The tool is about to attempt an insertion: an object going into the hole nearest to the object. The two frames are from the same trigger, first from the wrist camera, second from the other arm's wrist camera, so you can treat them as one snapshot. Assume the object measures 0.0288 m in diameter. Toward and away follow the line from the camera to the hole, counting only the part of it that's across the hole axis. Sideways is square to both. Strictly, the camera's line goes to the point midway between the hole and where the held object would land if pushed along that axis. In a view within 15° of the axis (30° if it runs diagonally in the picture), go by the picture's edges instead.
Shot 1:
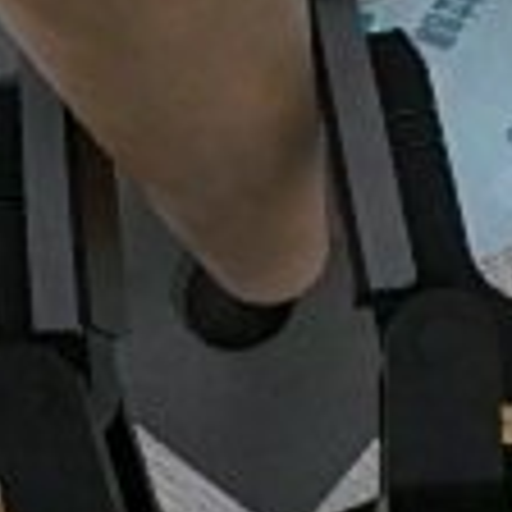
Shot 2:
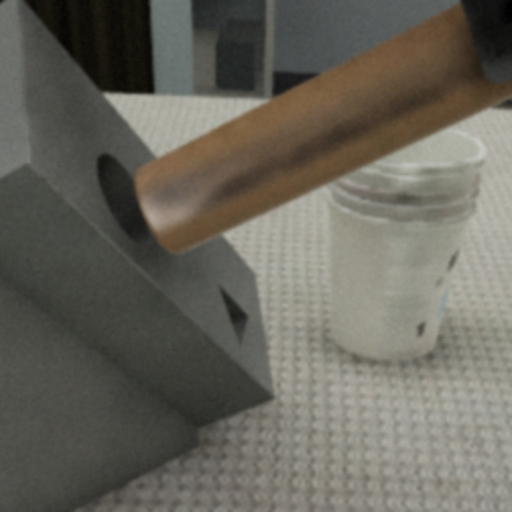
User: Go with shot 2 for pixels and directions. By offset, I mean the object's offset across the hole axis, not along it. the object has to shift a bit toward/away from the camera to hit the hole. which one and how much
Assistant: away, 10.3 mm
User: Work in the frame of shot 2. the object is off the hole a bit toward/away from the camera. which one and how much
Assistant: toward, 10.3 mm
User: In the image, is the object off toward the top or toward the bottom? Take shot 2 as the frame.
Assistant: Bottom
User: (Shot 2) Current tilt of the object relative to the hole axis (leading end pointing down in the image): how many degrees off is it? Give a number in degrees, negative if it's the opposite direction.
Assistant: 0
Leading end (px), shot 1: (266, 245)
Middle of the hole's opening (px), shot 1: (233, 289)
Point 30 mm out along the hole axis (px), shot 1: (219, 274)
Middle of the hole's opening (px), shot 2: (125, 199)
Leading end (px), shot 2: (157, 213)
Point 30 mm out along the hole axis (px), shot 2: (200, 161)
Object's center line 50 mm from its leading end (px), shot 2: (293, 146)
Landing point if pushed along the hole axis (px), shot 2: (126, 228)
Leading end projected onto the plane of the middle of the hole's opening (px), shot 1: (269, 253)
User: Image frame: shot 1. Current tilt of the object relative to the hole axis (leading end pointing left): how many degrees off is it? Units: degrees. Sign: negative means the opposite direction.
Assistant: 0
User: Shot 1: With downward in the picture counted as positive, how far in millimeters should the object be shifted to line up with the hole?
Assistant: +9.4 mm
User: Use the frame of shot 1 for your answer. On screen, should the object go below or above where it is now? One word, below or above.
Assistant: below
